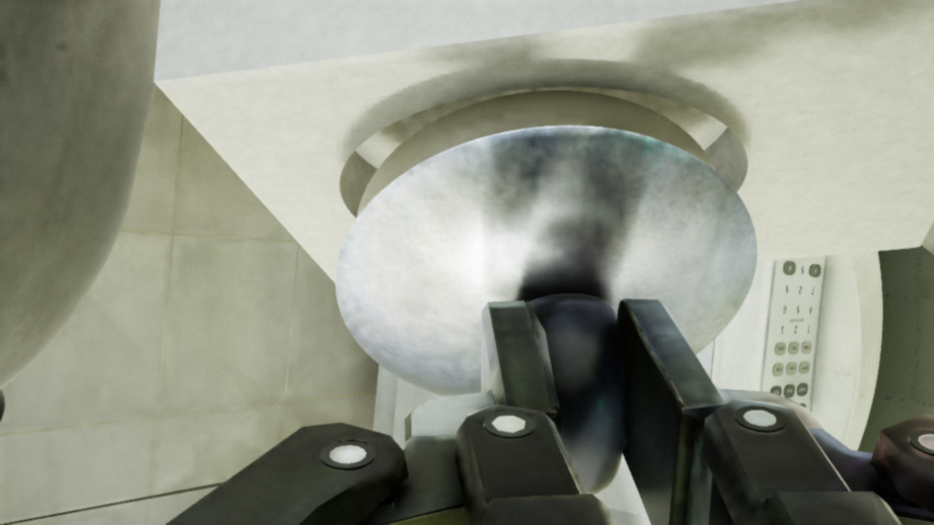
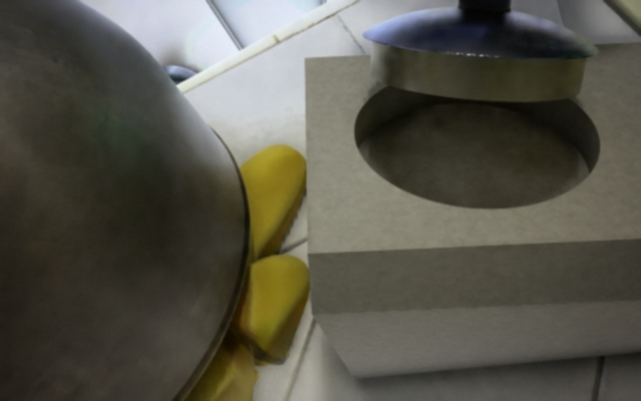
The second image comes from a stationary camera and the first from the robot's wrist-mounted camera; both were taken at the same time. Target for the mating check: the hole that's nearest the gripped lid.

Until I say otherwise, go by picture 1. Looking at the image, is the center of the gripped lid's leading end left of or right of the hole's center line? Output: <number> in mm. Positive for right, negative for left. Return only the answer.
-1.0

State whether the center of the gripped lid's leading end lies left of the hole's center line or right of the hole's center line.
left

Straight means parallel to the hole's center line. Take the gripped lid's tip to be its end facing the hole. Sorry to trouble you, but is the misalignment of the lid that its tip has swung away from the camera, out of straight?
Yes

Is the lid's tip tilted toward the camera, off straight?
No.

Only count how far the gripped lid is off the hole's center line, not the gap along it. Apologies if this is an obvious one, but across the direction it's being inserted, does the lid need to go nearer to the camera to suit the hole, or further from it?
further

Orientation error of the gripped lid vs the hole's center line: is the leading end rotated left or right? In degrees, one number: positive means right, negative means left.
-3

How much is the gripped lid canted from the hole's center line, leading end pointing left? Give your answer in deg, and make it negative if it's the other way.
3
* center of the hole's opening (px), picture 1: (541,188)
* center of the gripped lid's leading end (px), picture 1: (539,233)
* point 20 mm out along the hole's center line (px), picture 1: (547,284)
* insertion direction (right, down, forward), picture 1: [-0.03, -0.93, 0.36]
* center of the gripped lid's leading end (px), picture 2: (472,80)
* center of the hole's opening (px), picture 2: (474,130)
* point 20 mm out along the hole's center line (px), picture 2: (480,77)
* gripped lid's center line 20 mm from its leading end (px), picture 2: (480,17)
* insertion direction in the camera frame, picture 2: [0.04, 0.76, 0.65]
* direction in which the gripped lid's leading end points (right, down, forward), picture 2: [-0.05, 0.94, 0.34]
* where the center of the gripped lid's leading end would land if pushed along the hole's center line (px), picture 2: (468,114)
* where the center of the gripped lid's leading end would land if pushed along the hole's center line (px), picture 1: (535,168)
